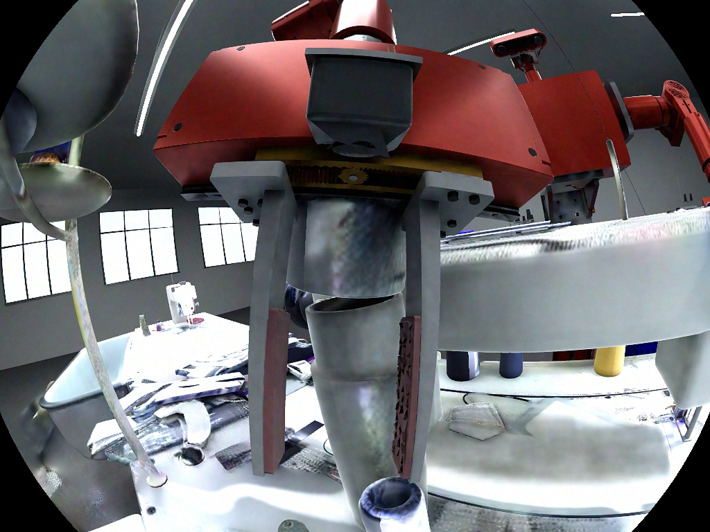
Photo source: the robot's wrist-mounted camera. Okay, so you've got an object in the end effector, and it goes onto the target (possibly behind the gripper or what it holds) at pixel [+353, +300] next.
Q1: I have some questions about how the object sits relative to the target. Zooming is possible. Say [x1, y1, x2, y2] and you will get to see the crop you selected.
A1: [260, 170, 440, 350]
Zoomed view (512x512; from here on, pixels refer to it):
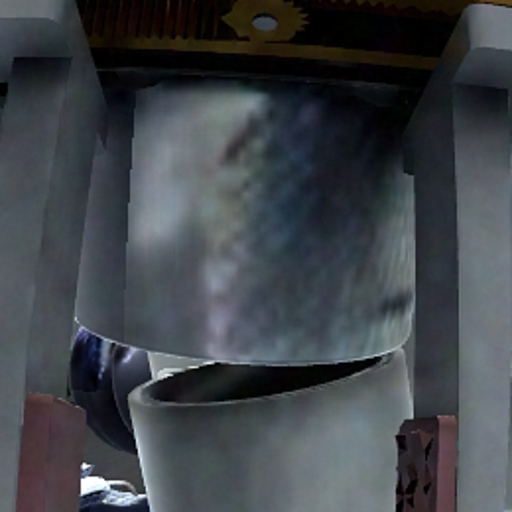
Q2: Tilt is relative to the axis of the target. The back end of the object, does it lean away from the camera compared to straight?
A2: No
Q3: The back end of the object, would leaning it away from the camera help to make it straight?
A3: Yes
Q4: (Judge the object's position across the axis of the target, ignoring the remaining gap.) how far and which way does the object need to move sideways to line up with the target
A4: 2.8 mm right
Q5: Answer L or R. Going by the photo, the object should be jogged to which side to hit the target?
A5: R
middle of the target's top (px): [265, 371]
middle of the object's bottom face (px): [241, 319]
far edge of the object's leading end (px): [241, 290]
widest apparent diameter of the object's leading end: 337 px
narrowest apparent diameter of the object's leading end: 75 px
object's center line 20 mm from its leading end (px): [248, 213]
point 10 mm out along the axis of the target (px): [256, 320]
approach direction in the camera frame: [0.16, 0.99, 0.04]
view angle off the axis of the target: 80 degrees
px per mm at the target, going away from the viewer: 0.9
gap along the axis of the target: 10.8 mm
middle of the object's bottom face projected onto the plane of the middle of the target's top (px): [251, 375]
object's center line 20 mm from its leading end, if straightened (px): [223, 214]
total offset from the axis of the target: 3.0 mm
